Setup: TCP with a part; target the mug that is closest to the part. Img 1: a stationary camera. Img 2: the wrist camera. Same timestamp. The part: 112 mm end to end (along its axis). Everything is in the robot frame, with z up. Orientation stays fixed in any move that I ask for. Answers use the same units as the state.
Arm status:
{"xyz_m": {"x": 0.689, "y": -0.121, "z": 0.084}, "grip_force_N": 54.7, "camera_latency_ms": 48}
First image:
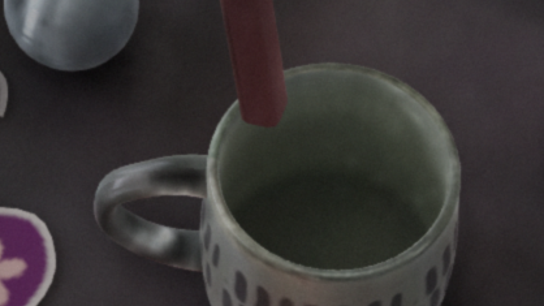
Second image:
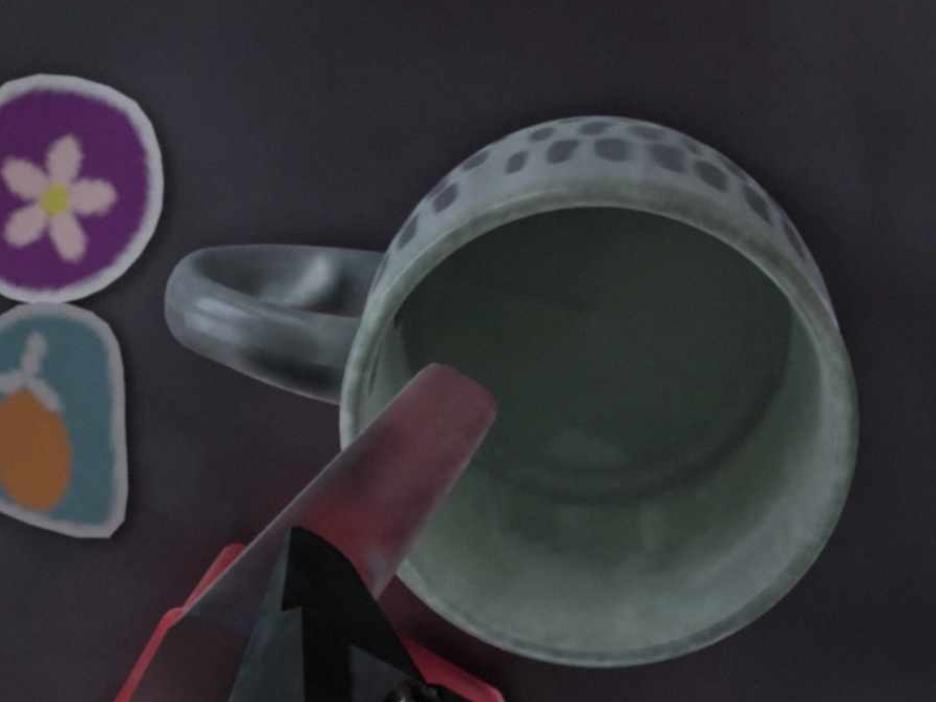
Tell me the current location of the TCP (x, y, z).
{"x": 0.689, "y": -0.121, "z": 0.084}

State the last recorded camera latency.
48 ms

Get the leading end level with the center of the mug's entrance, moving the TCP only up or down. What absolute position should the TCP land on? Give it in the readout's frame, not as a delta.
{"x": 0.689, "y": -0.121, "z": 0.055}

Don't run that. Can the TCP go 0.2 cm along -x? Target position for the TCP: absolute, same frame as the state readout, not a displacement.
{"x": 0.687, "y": -0.121, "z": 0.084}
